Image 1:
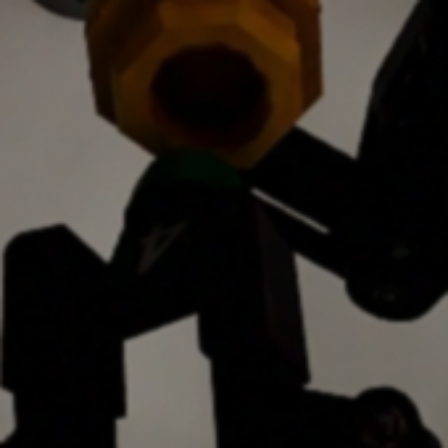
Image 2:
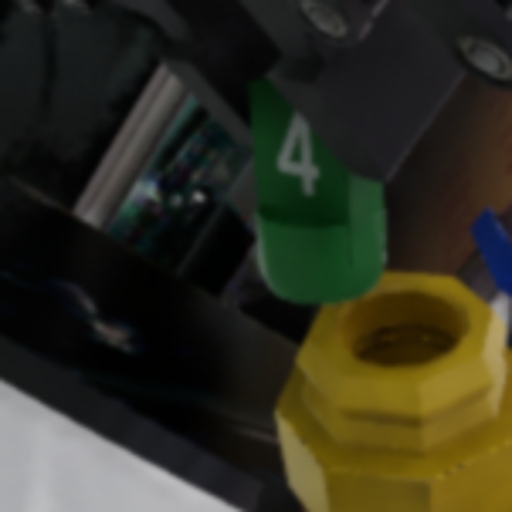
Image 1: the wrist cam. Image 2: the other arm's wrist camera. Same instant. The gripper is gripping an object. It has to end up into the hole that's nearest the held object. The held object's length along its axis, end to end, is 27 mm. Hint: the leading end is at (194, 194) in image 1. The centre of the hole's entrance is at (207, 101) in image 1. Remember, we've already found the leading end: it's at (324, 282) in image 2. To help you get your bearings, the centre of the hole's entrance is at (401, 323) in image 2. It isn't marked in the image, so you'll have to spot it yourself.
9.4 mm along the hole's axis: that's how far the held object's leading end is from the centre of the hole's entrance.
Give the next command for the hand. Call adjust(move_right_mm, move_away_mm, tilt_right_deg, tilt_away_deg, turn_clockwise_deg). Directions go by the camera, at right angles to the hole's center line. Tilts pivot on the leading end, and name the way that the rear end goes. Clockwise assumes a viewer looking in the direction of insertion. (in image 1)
adjust(2.2, -9.7, 9, 7, 0)
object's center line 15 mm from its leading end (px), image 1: (178, 248)
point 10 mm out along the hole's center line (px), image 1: (209, 137)
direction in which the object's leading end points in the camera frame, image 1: [0.11, -0.33, 0.94]
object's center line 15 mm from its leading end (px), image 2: (317, 174)
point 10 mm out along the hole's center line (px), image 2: (397, 263)
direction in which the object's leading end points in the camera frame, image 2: [0.04, 0.90, 0.44]
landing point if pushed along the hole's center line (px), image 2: (331, 337)
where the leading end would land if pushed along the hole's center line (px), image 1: (194, 158)
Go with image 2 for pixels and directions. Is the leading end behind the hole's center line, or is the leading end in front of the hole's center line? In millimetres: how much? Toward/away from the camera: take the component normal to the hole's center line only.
in front, 2 mm
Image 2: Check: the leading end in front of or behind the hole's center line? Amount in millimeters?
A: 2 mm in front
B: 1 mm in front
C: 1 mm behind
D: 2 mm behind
A
